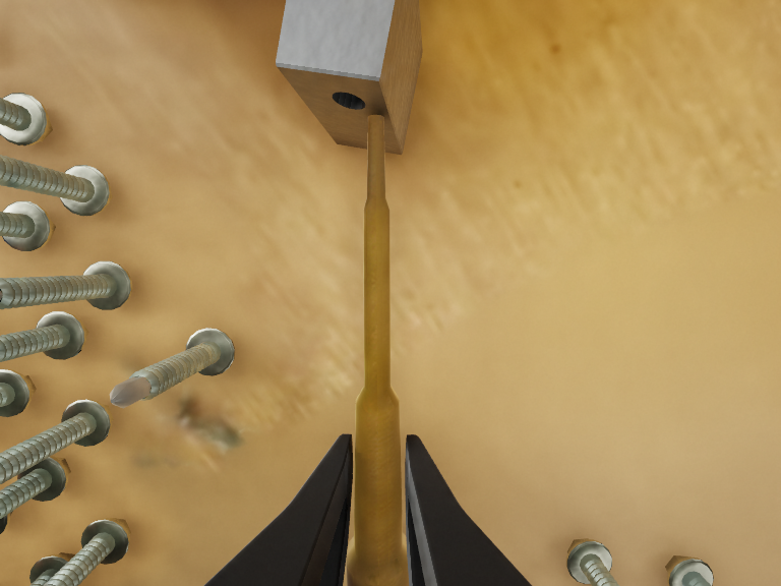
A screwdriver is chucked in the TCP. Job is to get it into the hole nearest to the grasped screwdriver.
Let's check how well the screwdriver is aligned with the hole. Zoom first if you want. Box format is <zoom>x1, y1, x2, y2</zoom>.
<zoom>250, 50, 480, 280</zoom>
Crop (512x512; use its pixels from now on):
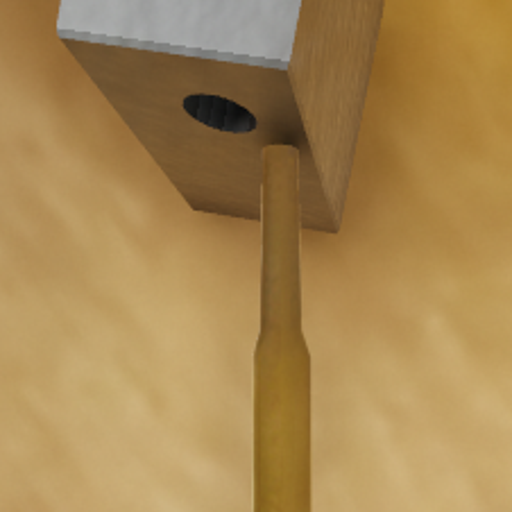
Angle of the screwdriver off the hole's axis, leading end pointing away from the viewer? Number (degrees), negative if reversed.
-5
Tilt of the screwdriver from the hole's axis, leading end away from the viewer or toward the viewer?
Toward
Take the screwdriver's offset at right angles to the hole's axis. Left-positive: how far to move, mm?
6.1 mm
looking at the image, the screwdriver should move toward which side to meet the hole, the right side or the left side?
the left side
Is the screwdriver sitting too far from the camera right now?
Yes
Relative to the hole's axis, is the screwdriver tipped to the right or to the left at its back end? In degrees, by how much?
Right, 12°
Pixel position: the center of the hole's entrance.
(220, 114)
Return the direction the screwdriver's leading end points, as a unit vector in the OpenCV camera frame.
[0.00, -0.98, -0.18]
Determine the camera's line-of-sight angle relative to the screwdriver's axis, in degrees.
75°
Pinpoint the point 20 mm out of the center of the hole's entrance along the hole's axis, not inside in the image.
(179, 330)
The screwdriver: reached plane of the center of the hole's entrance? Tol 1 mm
Yes
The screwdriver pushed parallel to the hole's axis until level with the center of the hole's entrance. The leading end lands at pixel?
(281, 143)
